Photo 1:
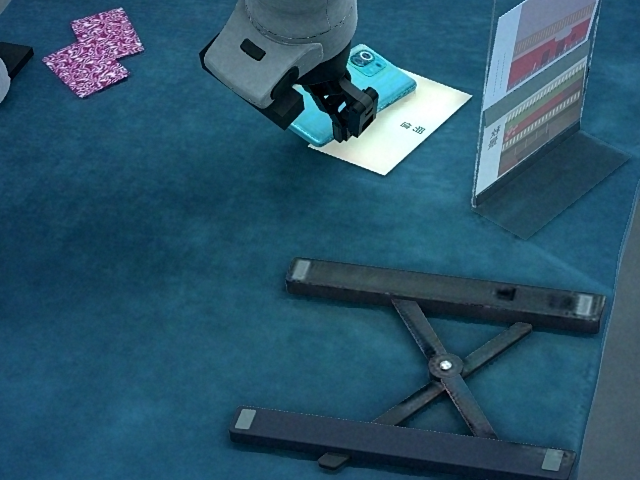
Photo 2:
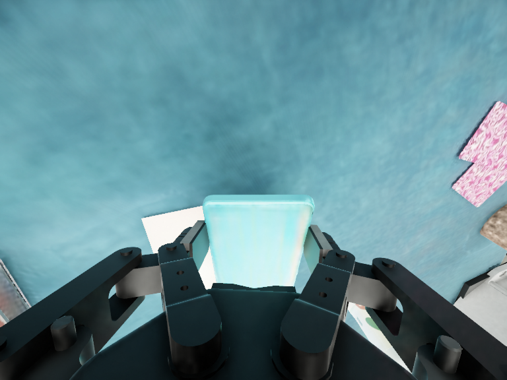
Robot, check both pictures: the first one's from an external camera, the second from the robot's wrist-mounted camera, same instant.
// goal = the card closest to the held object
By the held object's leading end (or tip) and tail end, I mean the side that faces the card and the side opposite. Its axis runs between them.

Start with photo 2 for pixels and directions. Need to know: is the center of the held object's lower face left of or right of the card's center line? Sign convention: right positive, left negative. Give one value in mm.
36.4

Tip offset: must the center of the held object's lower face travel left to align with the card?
Yes

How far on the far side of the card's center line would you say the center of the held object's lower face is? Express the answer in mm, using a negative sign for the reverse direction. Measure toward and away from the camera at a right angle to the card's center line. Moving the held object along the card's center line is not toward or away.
-22.1

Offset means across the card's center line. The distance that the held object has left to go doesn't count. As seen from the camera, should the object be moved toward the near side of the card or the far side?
far

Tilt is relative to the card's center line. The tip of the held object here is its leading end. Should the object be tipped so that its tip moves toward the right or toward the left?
Its tip should move toward the left.

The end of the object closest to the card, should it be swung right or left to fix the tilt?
It should be swung left.

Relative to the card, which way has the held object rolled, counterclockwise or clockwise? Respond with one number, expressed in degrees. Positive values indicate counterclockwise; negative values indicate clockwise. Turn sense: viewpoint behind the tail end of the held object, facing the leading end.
-1

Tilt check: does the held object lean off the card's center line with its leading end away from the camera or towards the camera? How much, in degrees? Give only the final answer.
10 degrees towards
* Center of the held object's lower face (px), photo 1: x=341, y=98
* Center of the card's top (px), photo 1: x=389, y=119
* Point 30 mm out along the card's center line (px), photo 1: x=387, y=93
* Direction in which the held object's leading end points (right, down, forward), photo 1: [-0.28, 0.69, 0.67]
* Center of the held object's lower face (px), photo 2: x=253, y=261
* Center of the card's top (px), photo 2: x=211, y=265
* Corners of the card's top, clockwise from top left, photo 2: x=133, y=217, x=257, y=194, x=260, y=296, x=176, y=320
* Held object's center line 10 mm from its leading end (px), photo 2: x=253, y=273
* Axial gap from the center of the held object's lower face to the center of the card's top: 27.0 mm
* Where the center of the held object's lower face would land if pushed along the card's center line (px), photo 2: x=245, y=239
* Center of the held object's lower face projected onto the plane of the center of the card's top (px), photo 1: x=343, y=121

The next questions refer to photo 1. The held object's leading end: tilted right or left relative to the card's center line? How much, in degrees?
21 degrees left
